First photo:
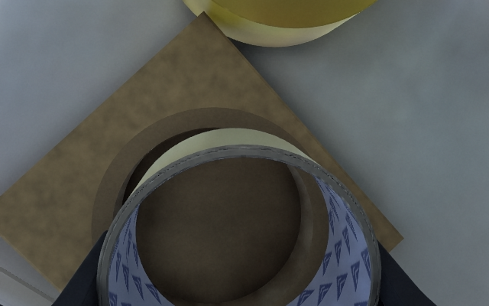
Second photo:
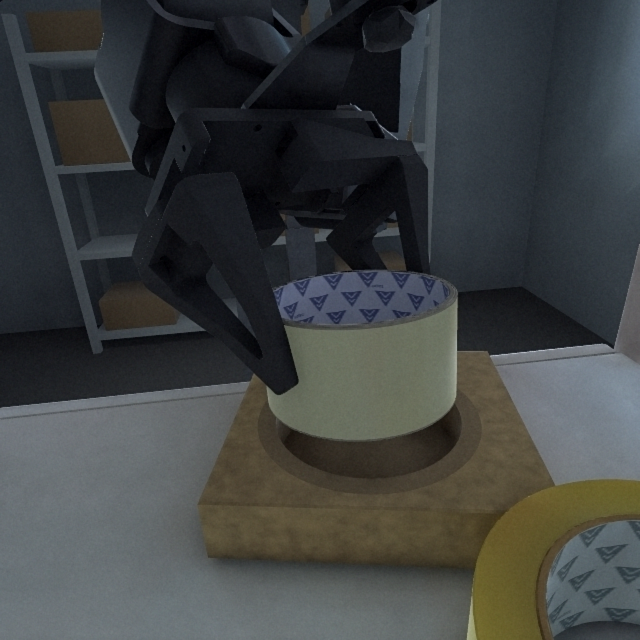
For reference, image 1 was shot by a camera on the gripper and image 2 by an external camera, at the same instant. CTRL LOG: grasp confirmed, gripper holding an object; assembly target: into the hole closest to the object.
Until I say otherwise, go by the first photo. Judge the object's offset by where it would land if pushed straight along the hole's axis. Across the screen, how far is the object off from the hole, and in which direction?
6.7 mm to the right

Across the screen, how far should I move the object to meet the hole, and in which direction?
6.7 mm to the left

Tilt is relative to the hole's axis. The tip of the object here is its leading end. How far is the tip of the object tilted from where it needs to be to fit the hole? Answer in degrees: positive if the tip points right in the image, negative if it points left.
+1.7°

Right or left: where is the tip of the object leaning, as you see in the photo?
right

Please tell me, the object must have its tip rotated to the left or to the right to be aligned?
To the left.

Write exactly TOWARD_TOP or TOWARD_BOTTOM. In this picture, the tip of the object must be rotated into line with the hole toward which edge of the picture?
TOWARD_BOTTOM

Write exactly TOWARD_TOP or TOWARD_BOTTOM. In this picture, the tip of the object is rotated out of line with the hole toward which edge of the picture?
TOWARD_TOP

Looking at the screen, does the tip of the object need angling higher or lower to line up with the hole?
Lower

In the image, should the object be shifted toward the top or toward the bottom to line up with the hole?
Toward the bottom
